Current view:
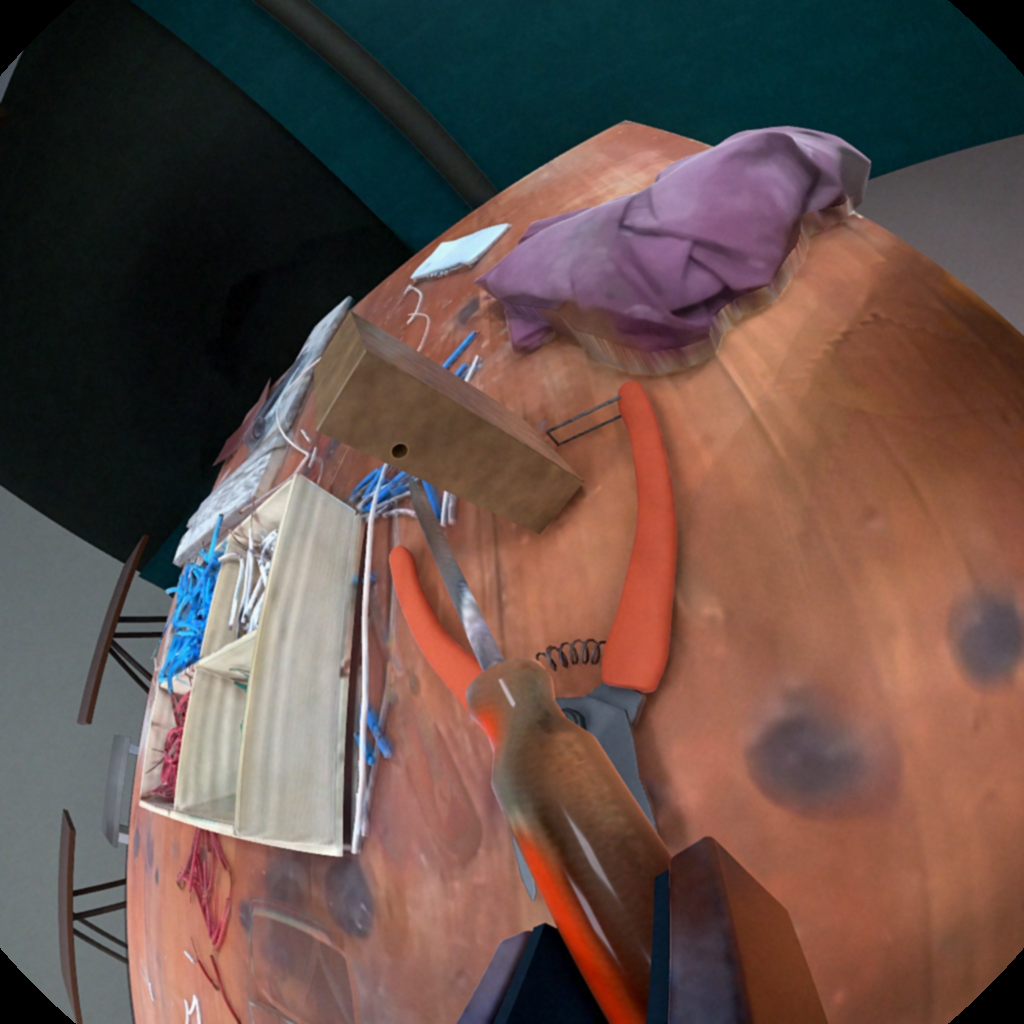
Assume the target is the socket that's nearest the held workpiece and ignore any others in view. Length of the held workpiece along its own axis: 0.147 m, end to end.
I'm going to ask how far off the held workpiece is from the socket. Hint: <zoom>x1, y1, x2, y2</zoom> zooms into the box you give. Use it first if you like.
<zoom>320, 430, 500, 610</zoom>
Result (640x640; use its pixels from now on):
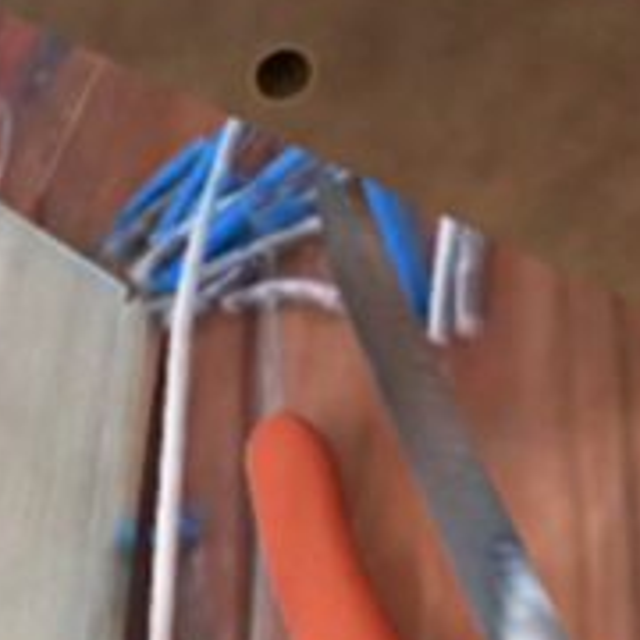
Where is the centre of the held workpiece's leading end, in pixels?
[329, 190]
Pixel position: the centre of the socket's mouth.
[283, 75]
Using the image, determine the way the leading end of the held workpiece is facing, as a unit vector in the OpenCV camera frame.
[-0.39, -0.55, 0.74]
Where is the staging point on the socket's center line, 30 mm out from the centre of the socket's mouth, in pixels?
[358, 260]
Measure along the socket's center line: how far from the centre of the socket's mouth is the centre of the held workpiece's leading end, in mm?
22.4 mm
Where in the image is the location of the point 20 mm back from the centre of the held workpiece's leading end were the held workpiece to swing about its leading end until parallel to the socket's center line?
[392, 343]
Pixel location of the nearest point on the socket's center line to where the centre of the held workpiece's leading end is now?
[336, 207]
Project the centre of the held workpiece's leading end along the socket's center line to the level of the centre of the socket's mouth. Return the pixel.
[276, 59]
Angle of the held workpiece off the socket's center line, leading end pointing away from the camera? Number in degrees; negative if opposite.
+0.7
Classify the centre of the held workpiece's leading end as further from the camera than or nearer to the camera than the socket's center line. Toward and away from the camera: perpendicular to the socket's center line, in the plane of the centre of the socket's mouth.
nearer
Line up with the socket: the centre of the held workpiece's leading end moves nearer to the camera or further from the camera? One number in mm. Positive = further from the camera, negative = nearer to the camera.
+1.7
